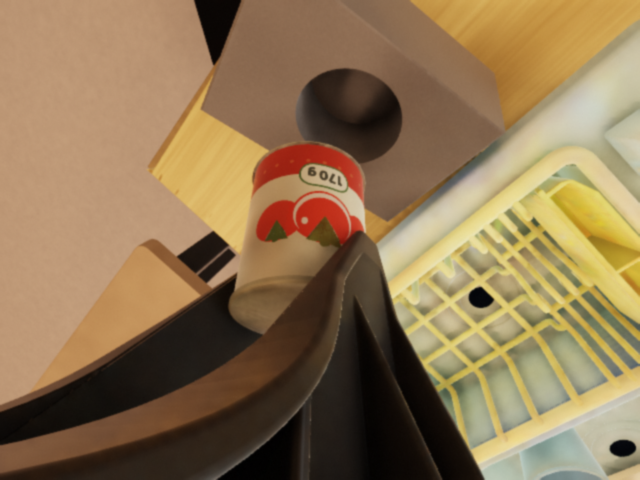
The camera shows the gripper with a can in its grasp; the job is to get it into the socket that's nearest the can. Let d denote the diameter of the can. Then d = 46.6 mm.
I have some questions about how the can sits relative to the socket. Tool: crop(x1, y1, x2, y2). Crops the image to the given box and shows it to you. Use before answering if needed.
crop(180, 0, 570, 390)
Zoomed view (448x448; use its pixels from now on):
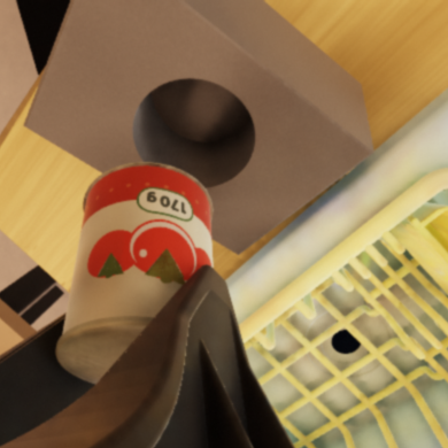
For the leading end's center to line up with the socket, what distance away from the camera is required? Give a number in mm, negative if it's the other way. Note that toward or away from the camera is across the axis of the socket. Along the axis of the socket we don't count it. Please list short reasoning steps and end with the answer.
Leading end at (148, 213), socket at (192, 139)
Gap along the axis ≈ 34.3 mm
Pushed straight in, it lands at (166, 156)
Its miss has a component of 24.1 px further from the camera
Scale that way ≈ 2.12 px/mm
Offset = 24.1 / 2.12 = 11.4 mm
=> -11.4
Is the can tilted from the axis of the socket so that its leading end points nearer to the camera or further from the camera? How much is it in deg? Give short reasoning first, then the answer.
If it were straight, the can would be seen about 45° from end-on
It's seen about 47° from end-on
Its tail end leans 47 - 45 = 2° further from the camera, so its leading end points nearer to the camera
=> 2 deg nearer
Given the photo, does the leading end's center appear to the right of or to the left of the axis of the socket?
Left
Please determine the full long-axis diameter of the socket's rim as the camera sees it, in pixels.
124
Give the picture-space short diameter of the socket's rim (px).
108
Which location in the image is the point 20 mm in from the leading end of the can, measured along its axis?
(145, 257)
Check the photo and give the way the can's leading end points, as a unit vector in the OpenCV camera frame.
[0.03, -0.82, 0.57]
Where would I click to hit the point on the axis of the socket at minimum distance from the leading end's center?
(177, 197)
